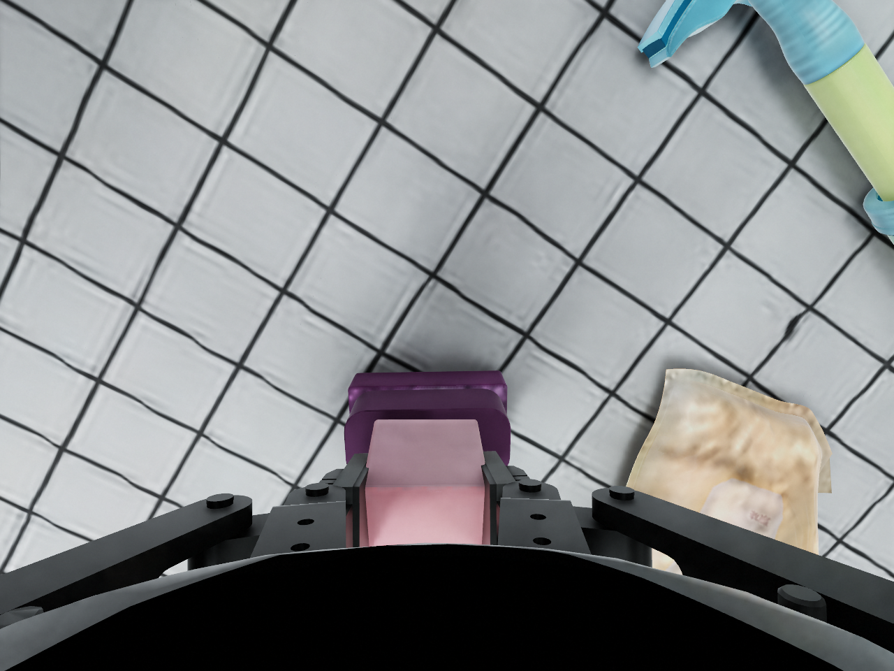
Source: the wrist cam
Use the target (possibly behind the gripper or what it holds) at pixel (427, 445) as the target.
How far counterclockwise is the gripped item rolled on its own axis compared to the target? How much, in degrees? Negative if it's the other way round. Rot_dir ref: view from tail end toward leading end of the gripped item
-1
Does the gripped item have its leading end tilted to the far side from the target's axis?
No
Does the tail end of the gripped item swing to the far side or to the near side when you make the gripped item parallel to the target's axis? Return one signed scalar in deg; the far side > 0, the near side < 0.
-8
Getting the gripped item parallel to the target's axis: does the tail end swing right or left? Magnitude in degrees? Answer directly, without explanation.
1° left
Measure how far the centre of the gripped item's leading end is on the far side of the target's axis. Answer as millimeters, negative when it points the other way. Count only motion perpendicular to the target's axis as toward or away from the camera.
-1.6
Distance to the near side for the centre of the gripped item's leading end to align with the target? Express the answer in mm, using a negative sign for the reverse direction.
-1.6
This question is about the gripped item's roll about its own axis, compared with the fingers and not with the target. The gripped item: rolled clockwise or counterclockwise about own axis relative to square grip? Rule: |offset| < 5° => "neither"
neither
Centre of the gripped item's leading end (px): [425, 459]
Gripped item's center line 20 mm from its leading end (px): [425, 502]
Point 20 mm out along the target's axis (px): [427, 475]
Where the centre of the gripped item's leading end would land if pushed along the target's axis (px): [426, 441]
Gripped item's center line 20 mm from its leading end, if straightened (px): [424, 494]
